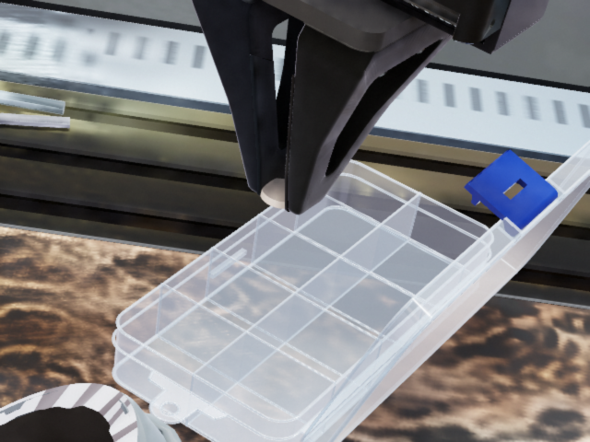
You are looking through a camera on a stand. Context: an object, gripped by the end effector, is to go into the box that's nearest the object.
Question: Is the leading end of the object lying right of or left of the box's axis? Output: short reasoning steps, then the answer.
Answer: Leading end at [279, 200], box at [276, 252]
Gap along the axis ≈ 23.3 mm
Pushed straight in, it lands at [268, 262]
Its miss has a component of 6.5 px left
Scale that way ≈ 3.27 px/mm
Offset = 6.5 / 3.27 = 2.0 mm
Answer: Left

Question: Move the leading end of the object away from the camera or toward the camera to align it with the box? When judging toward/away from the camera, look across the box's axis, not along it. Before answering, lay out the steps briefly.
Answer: Leading end at [279, 200], box at [276, 252]
Gap along the axis ≈ 23.3 mm
Pushed straight in, it lands at [268, 262]
Its miss has a component of 10.8 px toward the camera
Scale that way ≈ 1.94 px/mm
Offset = 10.8 / 1.94 = 5.6 mm
Answer: Away

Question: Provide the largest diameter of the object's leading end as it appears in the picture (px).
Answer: 41 px

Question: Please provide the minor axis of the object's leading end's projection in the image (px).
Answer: 23 px

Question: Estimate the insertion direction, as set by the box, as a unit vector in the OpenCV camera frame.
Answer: [-0.15, 0.80, 0.57]

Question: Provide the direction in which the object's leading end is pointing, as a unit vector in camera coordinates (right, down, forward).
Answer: [-0.18, 0.80, 0.57]
